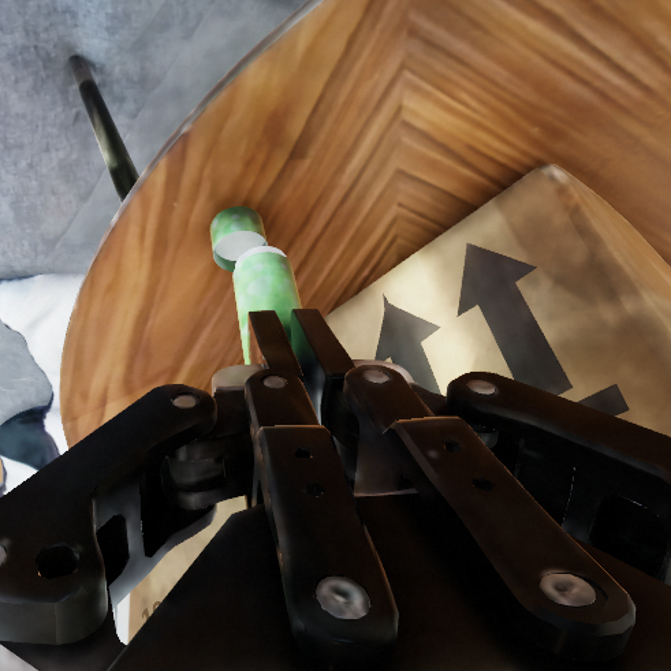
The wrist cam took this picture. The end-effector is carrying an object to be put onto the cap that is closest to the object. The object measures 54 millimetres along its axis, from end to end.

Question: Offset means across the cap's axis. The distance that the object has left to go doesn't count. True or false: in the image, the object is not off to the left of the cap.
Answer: True
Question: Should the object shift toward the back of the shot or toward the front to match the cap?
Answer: Toward the back
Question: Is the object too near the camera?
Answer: Yes
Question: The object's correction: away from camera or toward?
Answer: Away from the camera.
